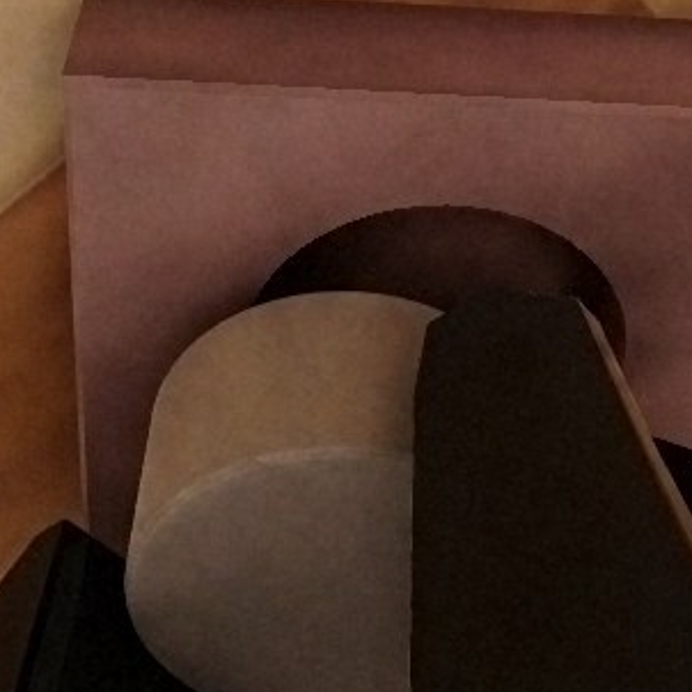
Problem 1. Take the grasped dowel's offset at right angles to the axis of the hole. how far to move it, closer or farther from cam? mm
closer, 4 mm

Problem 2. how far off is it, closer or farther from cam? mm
farther, 4 mm

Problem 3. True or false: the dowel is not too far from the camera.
False

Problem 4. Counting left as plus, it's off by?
7 mm
